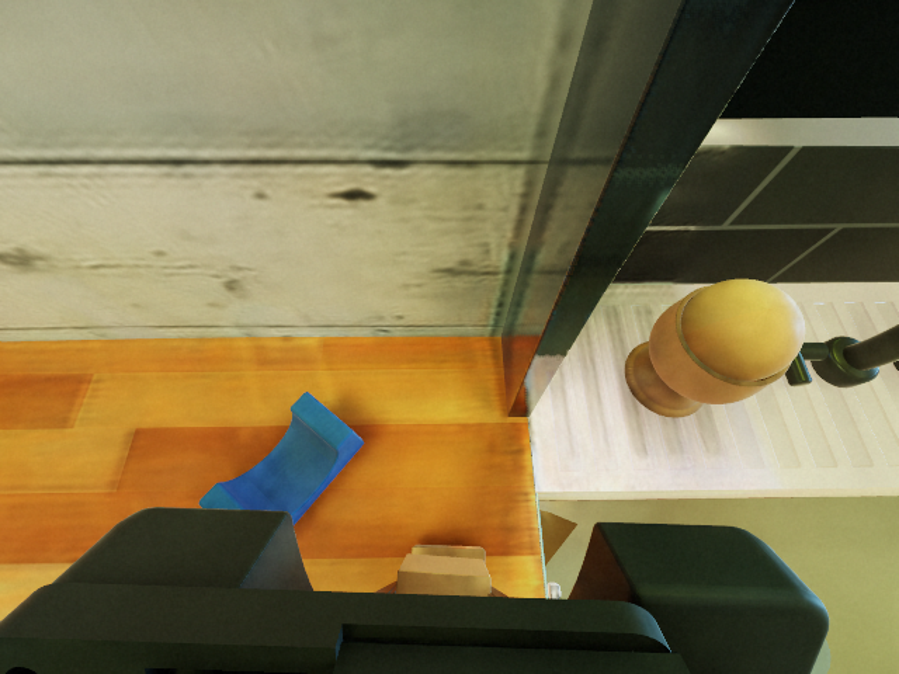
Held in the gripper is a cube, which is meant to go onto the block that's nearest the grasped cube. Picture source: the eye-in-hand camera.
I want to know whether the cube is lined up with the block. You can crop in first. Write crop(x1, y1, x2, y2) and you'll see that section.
crop(350, 484, 540, 674)
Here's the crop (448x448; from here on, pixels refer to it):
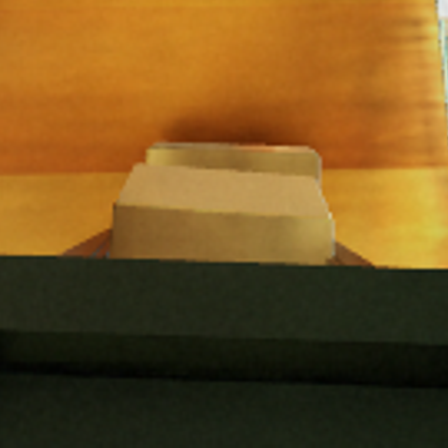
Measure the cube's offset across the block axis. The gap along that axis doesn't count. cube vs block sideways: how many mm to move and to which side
1.9 mm, right
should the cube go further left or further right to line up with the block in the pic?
further right
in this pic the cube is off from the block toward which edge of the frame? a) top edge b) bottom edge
b
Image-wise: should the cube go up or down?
Up
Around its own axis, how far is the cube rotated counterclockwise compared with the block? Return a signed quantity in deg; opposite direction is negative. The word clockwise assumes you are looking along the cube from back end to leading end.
-2
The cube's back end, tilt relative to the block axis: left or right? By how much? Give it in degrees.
Can't tell exactly from this view: probably between 22° left and 7° right. I'd look again from closer, or from another side.
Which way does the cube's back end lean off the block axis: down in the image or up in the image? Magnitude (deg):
Hard to tell from this view: probably between 3° up and 26° down. A closer look or another angle would help.
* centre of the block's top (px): (230, 246)
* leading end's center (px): (218, 273)
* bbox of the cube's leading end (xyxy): [114, 162, 315, 392]
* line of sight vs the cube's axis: 14°
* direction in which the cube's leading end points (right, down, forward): [-0.01, 0.33, 0.94]
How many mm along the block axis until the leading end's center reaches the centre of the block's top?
Unclear from nearly end-on: about 0 to 15 mm. A look from the side would help.
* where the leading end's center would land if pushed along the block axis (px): (219, 261)
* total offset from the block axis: 2.9 mm
